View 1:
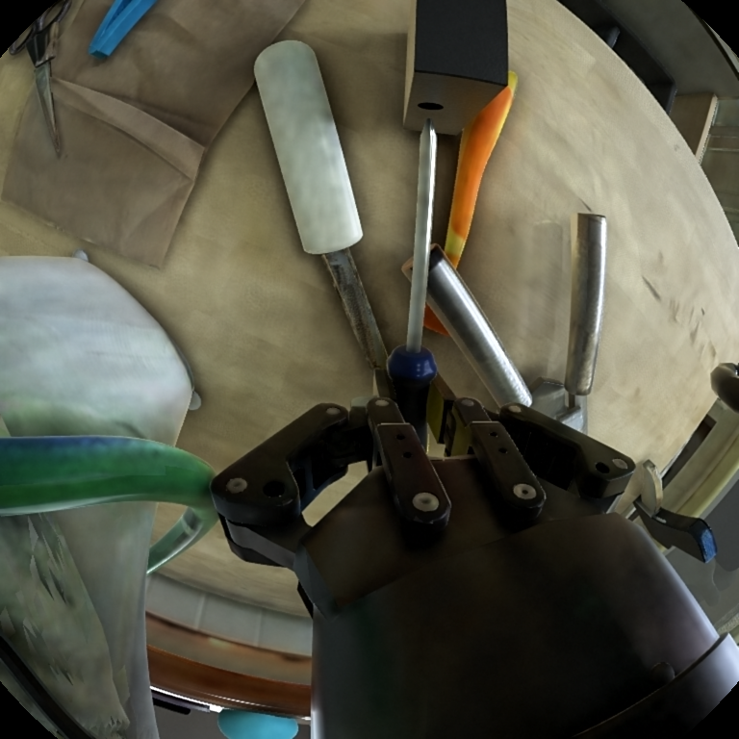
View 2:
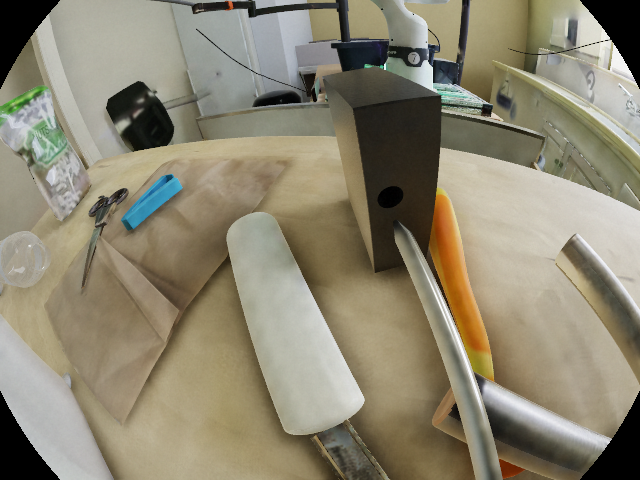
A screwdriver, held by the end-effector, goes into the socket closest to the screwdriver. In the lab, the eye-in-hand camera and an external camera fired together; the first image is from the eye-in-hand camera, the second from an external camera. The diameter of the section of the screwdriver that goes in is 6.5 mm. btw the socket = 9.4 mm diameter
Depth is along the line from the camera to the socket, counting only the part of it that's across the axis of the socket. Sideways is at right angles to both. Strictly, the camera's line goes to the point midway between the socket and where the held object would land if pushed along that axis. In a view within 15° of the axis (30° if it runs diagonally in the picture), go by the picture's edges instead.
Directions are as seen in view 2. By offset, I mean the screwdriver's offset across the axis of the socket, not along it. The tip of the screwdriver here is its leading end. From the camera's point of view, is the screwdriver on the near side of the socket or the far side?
The far side.
